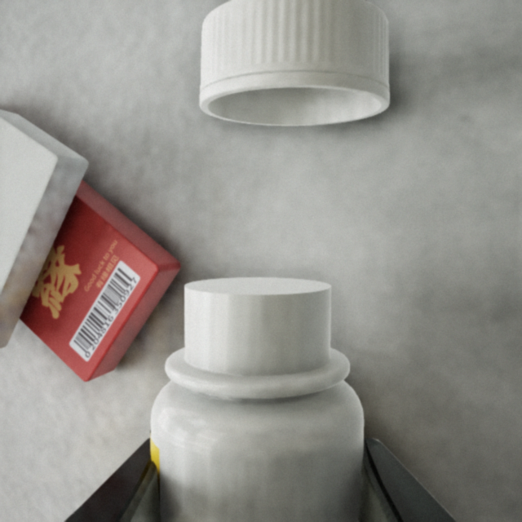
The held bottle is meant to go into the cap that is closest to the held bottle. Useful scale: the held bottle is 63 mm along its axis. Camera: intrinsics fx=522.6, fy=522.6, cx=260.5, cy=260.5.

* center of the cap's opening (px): (293, 109)
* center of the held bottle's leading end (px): (257, 284)
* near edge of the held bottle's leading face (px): (254, 294)
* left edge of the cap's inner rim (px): (207, 109)
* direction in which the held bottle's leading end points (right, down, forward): [0.00, -1.00, -0.07]
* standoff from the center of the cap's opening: 30.3 mm
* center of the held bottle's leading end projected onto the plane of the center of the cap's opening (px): (258, 103)

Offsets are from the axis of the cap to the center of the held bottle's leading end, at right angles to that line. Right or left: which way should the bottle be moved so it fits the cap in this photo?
right

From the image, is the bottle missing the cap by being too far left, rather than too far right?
Yes

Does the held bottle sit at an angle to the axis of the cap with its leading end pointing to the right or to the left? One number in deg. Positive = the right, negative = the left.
0

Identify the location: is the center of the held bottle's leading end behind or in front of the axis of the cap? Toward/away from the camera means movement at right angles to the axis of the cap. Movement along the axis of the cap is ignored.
in front
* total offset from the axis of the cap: 7.3 mm
